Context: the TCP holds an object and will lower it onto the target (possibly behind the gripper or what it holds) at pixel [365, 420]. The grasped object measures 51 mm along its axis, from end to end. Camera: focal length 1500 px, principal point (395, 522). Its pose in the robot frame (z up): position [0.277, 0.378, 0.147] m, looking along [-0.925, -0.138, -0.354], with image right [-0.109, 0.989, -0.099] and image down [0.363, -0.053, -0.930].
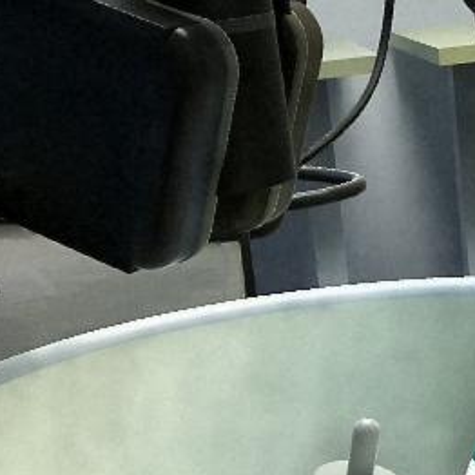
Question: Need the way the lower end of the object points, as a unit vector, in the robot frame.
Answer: [-0.01, 0.01, -1.00]
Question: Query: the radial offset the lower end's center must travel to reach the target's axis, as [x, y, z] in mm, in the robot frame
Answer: [-2.4, 9.6, 0.0]
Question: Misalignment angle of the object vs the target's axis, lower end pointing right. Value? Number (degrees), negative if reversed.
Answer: 1
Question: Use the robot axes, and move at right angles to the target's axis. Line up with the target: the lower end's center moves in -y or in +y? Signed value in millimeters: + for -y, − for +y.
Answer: -9.6
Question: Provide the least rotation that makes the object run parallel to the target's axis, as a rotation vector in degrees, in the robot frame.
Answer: [-1, -1, 0]
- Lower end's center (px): (229, 184)
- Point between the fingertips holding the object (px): (248, 146)
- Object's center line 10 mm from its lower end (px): (212, 69)
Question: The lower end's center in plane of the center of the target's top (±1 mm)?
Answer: No
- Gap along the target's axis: 23.7 mm
